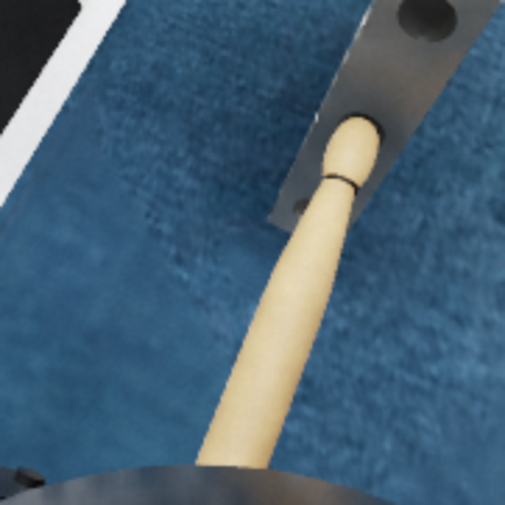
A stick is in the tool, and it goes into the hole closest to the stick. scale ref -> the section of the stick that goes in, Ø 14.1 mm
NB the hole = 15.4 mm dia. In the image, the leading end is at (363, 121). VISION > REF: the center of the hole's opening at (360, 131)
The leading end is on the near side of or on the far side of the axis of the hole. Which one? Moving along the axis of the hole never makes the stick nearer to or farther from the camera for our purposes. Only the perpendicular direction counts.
Near side
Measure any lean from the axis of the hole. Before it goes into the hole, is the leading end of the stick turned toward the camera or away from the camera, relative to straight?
toward
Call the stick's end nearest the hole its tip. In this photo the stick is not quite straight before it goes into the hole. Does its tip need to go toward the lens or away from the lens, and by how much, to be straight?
Away from the lens, 15°
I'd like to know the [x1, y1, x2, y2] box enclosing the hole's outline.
[337, 112, 385, 149]
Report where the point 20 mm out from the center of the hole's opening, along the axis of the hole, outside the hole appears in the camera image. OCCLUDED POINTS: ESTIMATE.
(342, 178)
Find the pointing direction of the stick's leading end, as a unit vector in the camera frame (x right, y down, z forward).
[0.37, -0.79, 0.49]
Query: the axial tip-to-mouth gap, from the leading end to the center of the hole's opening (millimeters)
4.7 mm
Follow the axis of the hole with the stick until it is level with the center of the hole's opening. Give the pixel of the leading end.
(367, 110)
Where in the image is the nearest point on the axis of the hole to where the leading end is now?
(356, 142)
